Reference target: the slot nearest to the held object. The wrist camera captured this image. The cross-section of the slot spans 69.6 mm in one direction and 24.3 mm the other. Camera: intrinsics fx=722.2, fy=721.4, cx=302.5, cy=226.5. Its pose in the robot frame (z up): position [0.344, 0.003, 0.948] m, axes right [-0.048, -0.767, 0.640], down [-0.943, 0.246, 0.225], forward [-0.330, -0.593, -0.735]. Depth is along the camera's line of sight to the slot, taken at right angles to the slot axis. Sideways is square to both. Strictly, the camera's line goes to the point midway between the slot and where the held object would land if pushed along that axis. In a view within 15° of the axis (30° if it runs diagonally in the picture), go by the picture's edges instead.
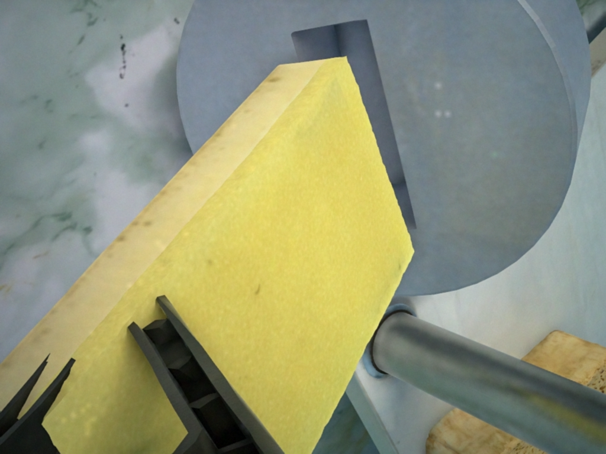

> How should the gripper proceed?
Tilt the held object's back end 10 degrees toward the camera, pivoting on its leading end. Shift the held object 3.4 mm left and 2.8 mm away from the camera. Then guide it straight in.

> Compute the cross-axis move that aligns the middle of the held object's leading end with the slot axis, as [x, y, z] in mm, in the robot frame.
[-0.2, 1.9, -4.0]

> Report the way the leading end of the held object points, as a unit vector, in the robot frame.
[0.40, -0.87, -0.30]

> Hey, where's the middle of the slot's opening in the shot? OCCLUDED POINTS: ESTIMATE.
(356, 135)

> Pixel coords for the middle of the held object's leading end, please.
(352, 162)

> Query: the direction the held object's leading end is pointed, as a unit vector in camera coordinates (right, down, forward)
[0.45, -0.65, 0.60]

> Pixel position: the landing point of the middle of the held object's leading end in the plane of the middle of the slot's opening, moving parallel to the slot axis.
(370, 135)
